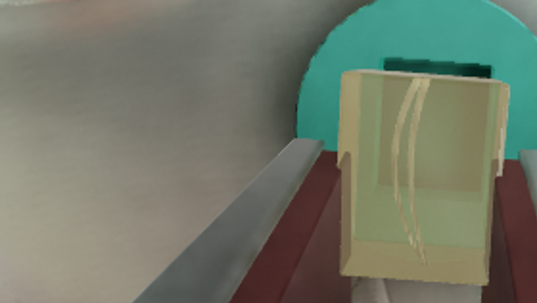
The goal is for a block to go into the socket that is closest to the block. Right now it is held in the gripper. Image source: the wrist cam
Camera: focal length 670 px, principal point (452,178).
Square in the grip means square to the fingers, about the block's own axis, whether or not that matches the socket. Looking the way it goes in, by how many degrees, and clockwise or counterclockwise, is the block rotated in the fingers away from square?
It's rotated 2° clockwise away from square.
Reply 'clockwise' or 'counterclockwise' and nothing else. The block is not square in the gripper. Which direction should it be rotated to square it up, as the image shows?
counterclockwise
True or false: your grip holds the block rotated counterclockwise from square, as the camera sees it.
False
